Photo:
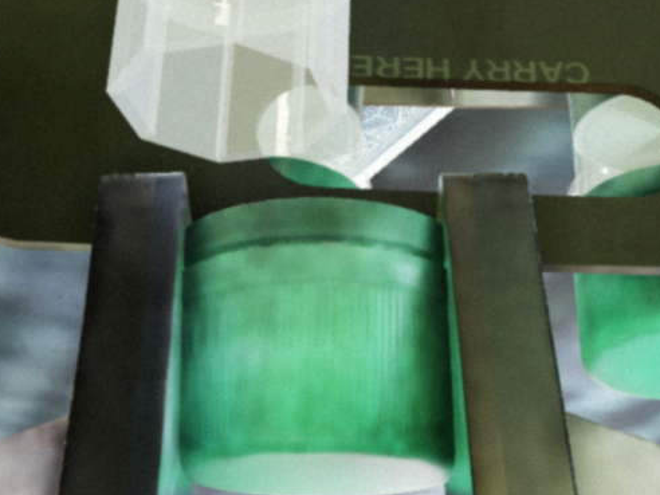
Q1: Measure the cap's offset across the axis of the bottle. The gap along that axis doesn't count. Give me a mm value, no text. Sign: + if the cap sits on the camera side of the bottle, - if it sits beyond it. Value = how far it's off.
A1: -10
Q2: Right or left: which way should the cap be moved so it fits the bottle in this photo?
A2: left
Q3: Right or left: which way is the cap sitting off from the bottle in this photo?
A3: right
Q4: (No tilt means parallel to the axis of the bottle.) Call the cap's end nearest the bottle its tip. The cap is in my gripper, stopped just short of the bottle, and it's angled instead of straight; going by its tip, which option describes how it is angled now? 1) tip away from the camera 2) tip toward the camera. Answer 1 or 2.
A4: 2
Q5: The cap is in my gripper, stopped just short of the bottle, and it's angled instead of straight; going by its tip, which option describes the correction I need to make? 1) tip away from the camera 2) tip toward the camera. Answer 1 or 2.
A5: 1
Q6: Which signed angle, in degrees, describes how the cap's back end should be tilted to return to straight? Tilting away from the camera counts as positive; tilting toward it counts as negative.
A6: -7°
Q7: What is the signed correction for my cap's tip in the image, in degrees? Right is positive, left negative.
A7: 2°
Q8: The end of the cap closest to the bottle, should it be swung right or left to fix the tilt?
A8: It should be swung right.
